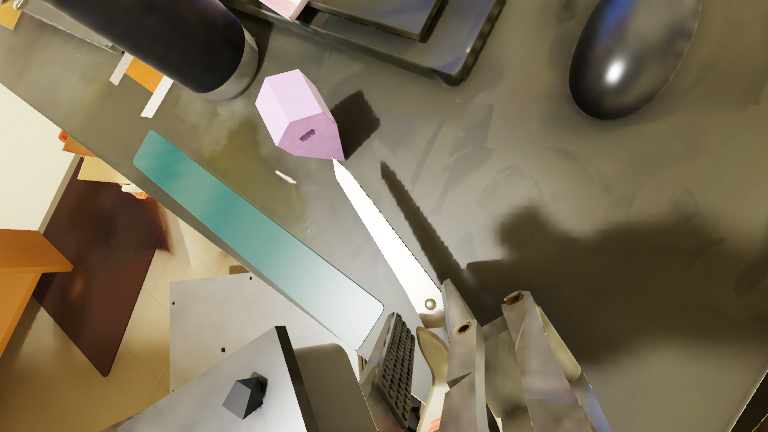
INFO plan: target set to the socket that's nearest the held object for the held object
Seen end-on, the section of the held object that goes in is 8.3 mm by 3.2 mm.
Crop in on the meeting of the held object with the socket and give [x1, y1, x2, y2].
[260, 70, 380, 190]
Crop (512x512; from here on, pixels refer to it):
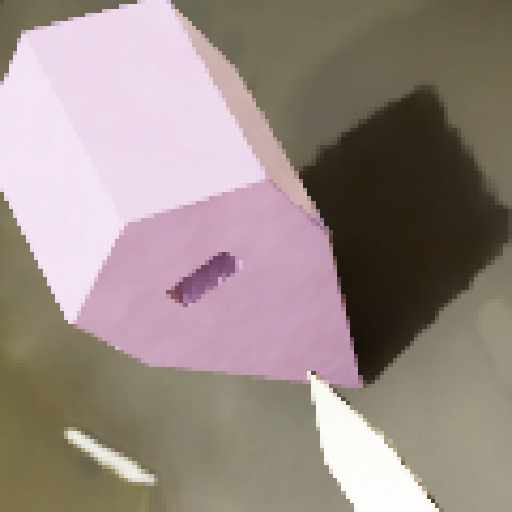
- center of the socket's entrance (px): (204, 279)

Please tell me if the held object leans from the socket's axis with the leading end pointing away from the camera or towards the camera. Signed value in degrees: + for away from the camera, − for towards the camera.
-7
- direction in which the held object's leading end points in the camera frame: [-0.50, -0.86, 0.12]
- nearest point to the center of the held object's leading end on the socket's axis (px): (267, 396)
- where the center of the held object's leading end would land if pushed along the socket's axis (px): (247, 253)
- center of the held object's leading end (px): (311, 371)

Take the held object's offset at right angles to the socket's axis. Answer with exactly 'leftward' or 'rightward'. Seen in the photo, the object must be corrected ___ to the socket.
leftward
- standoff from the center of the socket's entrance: 22.7 mm

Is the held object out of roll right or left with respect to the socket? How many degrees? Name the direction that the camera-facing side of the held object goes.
Unclear from this view: somewhere between 20 degrees left and 12 degrees right. I'd look again from closer, or from another side.
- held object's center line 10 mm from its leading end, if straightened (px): (340, 424)
